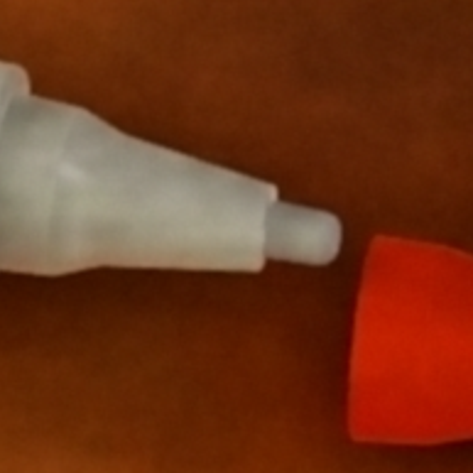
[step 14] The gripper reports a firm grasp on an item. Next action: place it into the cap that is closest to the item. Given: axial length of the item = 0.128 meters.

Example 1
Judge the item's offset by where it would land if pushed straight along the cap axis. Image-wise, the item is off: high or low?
High
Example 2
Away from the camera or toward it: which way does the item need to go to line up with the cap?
away
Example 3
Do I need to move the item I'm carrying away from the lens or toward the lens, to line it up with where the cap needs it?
I need to move it away from the lens.
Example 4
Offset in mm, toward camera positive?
7.1 mm
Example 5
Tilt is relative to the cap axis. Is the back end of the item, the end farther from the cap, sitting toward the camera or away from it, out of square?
Toward the camera
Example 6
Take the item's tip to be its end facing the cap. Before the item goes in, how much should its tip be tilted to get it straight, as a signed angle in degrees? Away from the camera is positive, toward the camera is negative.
-2°
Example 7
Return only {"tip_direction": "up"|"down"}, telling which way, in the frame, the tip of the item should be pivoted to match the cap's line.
{"tip_direction": "up"}
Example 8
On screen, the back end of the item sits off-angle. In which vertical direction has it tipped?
Up
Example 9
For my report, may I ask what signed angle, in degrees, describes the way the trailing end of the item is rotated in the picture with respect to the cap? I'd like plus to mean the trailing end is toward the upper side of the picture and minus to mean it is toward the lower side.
+4°
